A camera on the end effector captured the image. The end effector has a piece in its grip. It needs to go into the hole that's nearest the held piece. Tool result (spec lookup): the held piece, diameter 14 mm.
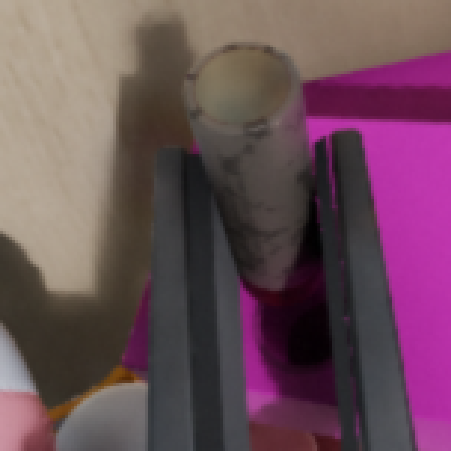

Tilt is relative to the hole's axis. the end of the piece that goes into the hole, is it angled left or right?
left

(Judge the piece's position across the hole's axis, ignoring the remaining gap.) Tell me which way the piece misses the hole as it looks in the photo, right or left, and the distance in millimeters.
Left, 1 millimeter

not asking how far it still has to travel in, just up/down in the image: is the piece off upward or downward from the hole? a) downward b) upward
b

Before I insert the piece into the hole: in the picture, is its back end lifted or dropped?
Lifted

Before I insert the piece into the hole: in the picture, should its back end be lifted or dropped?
Dropped
